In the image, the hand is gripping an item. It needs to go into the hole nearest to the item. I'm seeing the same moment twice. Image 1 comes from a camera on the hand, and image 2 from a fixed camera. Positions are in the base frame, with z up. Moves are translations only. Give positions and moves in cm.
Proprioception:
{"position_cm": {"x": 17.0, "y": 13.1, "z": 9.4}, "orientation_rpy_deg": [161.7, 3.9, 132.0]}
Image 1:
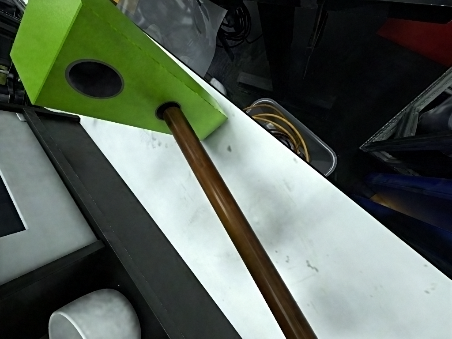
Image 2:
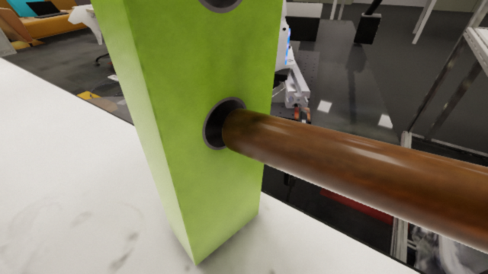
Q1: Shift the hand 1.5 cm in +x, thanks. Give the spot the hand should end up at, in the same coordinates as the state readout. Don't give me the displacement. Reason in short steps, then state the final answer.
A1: Now at {"x": 17.0, "y": 13.1, "z": 9.4}
Move by {"x": 1.5, "y": 0.0, "z": 0.0}
x: 17.0 + 1.5 = 18.5
y: 13.1 + 0.0 = 13.1
z: 9.4 + 0.0 = 9.4
So: {"x": 18.5, "y": 13.1, "z": 9.4}
